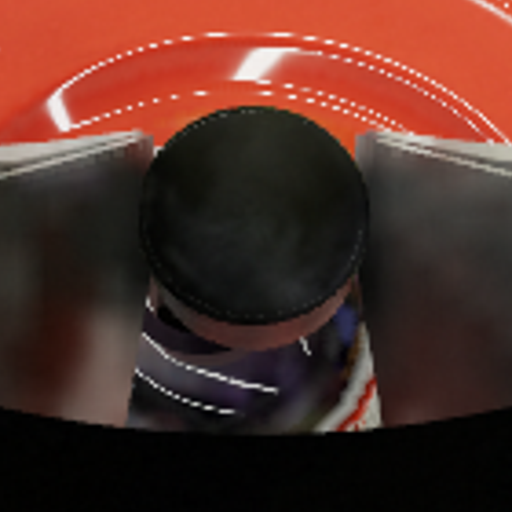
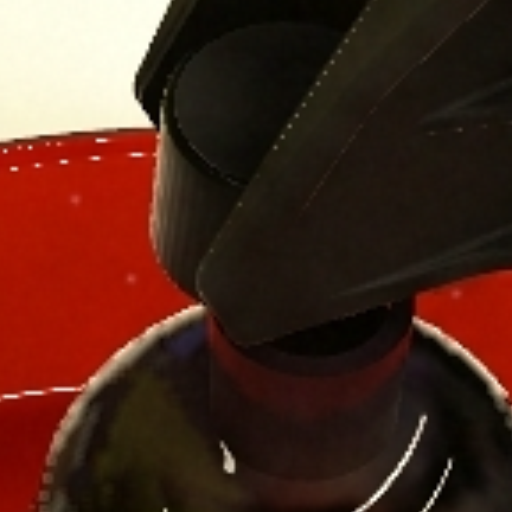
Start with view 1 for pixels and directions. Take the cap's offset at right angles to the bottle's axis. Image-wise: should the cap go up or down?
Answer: Down
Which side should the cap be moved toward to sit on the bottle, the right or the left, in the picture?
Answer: left
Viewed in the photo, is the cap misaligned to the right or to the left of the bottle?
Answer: Right
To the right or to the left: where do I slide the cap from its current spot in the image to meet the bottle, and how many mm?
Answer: To the left, 7.0 mm
